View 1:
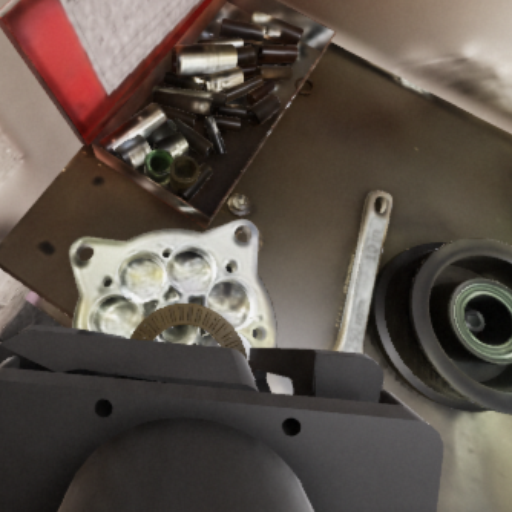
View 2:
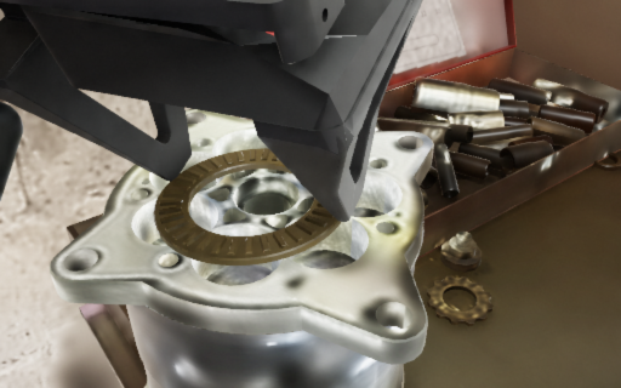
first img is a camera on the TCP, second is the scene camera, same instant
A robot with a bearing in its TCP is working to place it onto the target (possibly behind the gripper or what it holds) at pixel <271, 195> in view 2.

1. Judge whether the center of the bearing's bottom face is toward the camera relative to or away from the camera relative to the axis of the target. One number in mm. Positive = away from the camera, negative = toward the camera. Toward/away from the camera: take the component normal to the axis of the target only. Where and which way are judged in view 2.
-20
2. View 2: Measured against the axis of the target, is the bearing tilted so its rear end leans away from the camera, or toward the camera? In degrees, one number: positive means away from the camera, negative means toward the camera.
2
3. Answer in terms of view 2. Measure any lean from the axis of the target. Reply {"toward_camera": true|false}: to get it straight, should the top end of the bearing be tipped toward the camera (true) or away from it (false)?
{"toward_camera": true}
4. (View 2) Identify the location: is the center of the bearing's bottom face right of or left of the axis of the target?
left
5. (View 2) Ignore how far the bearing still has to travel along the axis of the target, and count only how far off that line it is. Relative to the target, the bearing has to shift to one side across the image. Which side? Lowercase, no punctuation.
right
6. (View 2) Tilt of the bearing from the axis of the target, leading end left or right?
right
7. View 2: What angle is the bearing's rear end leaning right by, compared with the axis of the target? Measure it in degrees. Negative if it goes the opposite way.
-3
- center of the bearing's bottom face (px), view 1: (185, 366)
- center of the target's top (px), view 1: (179, 326)
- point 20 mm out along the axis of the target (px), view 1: (181, 326)
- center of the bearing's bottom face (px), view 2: (252, 202)
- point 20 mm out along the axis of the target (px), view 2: (269, 150)
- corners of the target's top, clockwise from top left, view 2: (181, 105), (445, 134), (422, 345), (32, 278)
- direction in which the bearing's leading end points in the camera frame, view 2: [0.06, 0.83, 0.56]
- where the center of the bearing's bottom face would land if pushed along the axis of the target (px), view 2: (254, 228)
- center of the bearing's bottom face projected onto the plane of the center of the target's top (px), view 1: (183, 364)
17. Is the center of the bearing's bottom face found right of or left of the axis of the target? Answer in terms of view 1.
right
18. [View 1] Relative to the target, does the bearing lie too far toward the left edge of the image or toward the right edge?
It lies too far toward the right edge.
